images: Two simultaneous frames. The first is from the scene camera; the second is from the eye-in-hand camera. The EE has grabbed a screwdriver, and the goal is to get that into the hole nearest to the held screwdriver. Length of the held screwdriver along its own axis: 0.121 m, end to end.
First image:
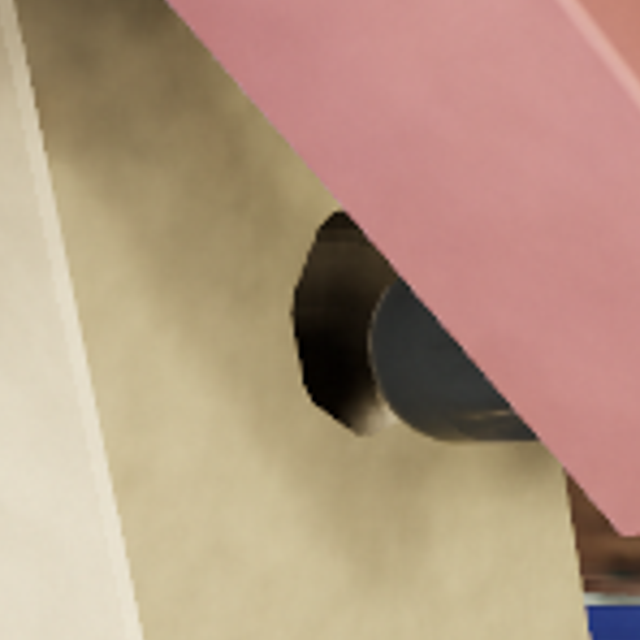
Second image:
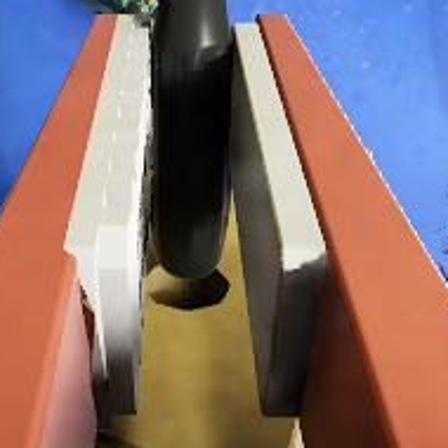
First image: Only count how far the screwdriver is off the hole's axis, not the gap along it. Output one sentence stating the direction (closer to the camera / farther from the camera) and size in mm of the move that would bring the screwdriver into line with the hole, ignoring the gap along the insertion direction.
Move it 1.5 mm closer to the camera.
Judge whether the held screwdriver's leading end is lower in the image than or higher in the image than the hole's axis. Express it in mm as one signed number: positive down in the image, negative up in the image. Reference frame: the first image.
2.1
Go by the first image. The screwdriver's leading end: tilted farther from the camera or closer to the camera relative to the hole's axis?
farther
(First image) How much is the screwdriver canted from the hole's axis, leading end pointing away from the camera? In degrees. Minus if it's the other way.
8
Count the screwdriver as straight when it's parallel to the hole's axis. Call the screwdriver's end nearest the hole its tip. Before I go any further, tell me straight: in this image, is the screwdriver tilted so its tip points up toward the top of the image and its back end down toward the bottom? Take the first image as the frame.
No
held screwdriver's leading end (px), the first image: (421, 356)
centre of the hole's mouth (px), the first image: (374, 315)
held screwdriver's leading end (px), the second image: (188, 262)
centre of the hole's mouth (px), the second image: (186, 284)
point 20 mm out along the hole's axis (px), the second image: (190, 156)
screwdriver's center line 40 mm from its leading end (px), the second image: (192, 9)
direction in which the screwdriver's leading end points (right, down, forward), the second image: [0.00, 0.87, 0.49]
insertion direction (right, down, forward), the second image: [-0.02, 0.96, 0.28]
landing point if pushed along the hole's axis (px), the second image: (187, 274)
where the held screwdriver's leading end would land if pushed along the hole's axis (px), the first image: (390, 355)
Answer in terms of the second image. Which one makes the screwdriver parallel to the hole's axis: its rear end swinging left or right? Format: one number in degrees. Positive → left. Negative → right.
-1
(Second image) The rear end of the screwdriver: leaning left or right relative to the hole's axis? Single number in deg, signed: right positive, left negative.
-1
